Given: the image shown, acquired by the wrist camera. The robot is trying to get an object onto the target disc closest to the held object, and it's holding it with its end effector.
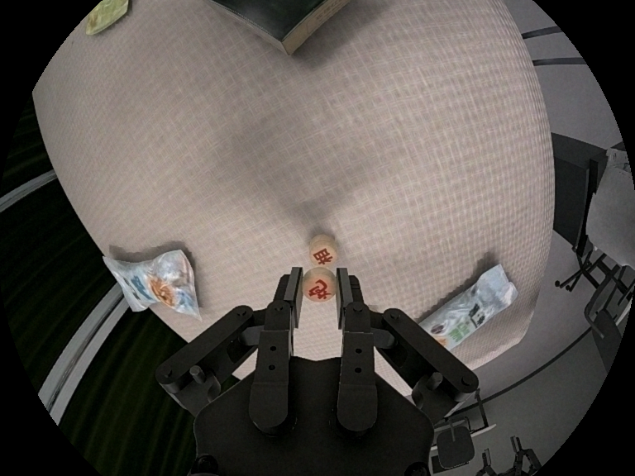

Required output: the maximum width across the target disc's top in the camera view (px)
27 px
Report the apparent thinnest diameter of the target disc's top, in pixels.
22 px
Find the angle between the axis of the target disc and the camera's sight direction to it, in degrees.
35 deg
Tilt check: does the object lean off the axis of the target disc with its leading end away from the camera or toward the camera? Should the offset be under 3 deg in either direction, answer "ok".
Away
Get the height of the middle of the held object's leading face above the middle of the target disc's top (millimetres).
36 mm
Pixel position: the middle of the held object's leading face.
[319, 280]
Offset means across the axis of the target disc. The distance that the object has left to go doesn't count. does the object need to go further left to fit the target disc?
no
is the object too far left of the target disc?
yes
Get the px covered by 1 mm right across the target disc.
1.2
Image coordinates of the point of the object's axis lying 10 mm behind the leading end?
[319, 288]
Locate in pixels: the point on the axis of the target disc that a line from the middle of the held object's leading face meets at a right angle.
[321, 285]
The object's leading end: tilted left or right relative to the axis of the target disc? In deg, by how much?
Left, 1 deg
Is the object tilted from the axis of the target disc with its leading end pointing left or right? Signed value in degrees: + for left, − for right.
+1
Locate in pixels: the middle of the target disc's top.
[323, 257]
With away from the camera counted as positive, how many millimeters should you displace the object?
5 mm
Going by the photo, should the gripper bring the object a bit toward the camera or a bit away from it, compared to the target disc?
A bit away from the camera, 5 mm.
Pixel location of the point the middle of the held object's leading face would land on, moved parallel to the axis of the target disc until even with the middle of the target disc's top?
[321, 252]
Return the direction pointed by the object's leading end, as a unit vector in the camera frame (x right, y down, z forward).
[0.03, -0.38, 0.92]
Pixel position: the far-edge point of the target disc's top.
[322, 268]
